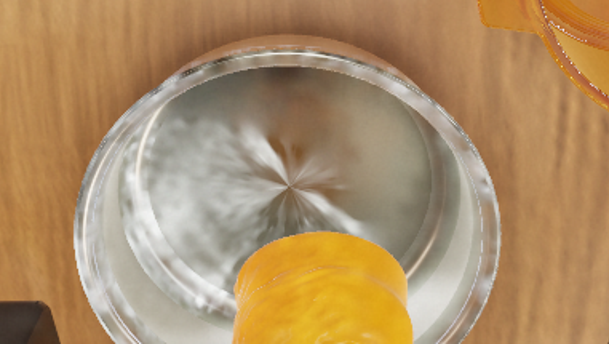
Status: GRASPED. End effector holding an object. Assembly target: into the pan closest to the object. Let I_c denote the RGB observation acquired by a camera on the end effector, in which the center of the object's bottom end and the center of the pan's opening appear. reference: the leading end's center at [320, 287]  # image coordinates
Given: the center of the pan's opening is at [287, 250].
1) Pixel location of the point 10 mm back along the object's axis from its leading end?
[322, 328]
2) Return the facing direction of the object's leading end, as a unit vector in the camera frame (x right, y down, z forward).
[0.00, -0.52, 0.85]
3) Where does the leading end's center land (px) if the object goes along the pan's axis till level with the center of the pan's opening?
[320, 270]
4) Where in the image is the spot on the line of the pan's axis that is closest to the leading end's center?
[286, 267]
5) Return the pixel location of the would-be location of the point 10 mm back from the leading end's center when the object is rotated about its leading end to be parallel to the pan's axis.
[321, 319]
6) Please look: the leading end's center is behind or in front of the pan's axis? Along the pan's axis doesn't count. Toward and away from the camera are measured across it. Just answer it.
behind
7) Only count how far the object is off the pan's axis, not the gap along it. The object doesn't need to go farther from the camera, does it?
No, it doesn't.
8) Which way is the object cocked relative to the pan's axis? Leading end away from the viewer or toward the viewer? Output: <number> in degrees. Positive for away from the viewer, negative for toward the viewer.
-15
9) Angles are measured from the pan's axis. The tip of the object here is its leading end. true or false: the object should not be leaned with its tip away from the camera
false
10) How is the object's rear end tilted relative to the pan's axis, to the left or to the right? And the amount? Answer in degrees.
0°
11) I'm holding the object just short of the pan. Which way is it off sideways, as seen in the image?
Right.
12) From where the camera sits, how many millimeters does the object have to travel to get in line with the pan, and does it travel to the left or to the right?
7.5 mm, to the left
